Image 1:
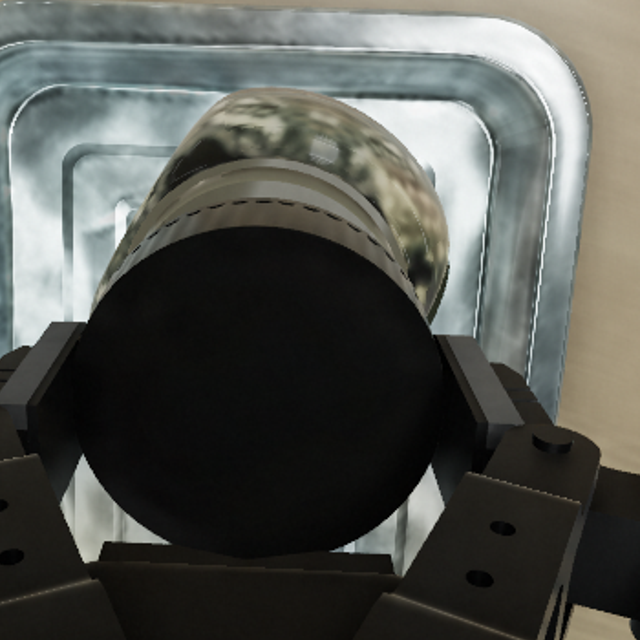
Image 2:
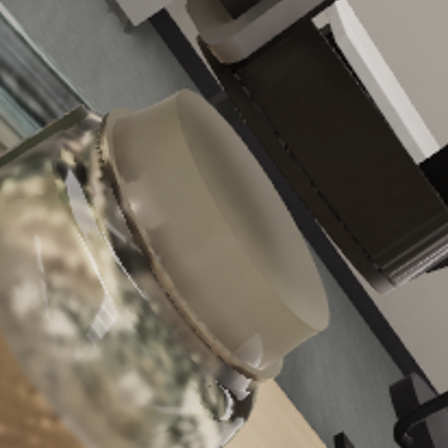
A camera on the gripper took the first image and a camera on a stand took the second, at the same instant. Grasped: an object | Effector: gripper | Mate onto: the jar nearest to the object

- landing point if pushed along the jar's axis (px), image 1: (260, 347)
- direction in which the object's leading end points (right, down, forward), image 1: [0.05, -0.33, 0.94]
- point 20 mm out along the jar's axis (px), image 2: (342, 154)
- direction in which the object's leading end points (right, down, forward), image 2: [-0.80, 0.58, 0.13]
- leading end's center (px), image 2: (291, 165)
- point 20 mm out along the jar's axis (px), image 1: (259, 348)
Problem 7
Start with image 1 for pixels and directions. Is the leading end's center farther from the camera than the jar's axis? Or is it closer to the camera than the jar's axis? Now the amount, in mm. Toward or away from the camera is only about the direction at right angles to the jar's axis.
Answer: farther, 6 mm
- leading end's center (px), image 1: (259, 361)
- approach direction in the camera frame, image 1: [0.05, -0.21, 0.98]
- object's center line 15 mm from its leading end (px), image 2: (352, 121)
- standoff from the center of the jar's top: 10 mm
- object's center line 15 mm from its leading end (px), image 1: (257, 396)
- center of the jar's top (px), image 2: (255, 206)
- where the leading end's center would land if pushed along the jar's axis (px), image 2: (250, 189)
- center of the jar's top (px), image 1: (261, 320)
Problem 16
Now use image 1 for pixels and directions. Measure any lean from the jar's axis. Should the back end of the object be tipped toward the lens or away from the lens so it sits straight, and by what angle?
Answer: Toward the lens, 7°
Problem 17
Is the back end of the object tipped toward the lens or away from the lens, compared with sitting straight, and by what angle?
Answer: Away from the lens, 7°
